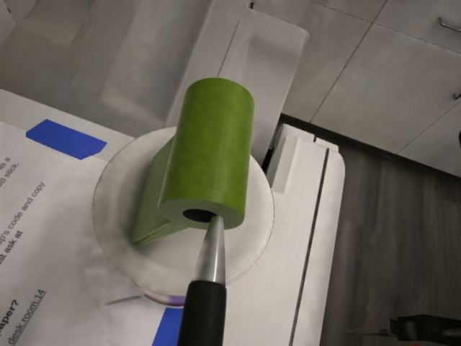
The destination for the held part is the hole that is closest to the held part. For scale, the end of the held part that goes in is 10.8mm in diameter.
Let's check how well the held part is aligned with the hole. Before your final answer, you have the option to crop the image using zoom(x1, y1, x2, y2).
zoom(110, 136, 320, 346)
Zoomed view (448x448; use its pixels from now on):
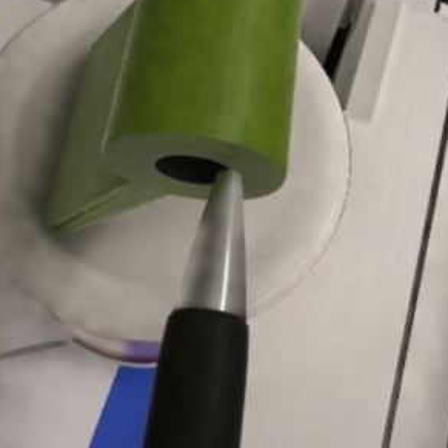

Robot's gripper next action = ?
Swing the held part's back end 4° away from the camera, pivoting on its leading end. Shift the held part 5 mm left and 8 mm away from the camera. Then guide it straight in.

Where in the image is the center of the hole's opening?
(193, 170)

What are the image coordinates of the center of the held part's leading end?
(229, 175)

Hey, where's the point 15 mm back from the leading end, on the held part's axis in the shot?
(213, 285)

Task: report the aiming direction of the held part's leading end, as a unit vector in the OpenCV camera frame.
[0.10, -0.83, 0.54]

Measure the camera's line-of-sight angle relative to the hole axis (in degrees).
70

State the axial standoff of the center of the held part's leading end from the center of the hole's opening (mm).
3

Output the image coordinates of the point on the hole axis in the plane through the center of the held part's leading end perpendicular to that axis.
(190, 188)
